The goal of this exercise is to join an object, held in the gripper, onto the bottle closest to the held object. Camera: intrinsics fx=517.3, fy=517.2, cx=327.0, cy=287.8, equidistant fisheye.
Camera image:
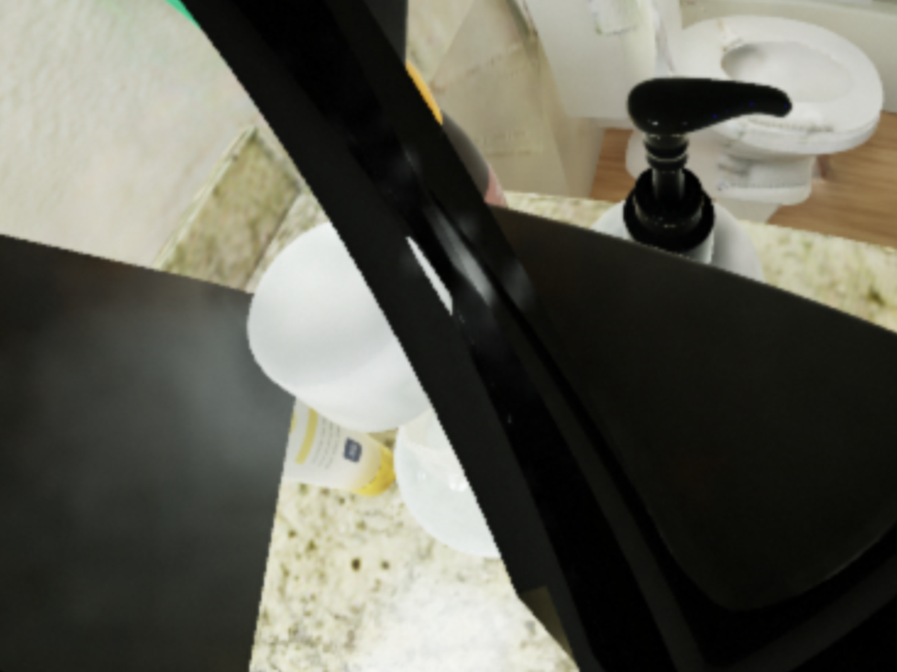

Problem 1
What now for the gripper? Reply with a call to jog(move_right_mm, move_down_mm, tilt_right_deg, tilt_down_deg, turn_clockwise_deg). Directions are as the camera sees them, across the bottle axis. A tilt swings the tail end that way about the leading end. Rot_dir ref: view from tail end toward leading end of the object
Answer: jog(-0.4, -0.5, -1, 1, 0)
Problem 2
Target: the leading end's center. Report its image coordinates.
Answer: (381, 349)
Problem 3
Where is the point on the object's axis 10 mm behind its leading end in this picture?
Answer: (354, 321)
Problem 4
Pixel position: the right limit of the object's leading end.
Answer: (464, 326)
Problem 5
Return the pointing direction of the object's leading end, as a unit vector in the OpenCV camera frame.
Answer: [0.50, 0.51, 0.70]
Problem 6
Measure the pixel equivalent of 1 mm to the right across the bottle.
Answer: 4.4
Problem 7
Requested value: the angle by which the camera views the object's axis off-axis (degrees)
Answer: 37
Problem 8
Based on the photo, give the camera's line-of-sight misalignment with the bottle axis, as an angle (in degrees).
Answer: 27
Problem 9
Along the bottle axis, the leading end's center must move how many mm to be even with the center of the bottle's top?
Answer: 31.0 mm
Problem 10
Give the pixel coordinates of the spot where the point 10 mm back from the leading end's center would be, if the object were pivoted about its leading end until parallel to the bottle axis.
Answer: (353, 322)
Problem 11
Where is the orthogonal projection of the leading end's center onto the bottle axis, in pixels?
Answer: (379, 347)
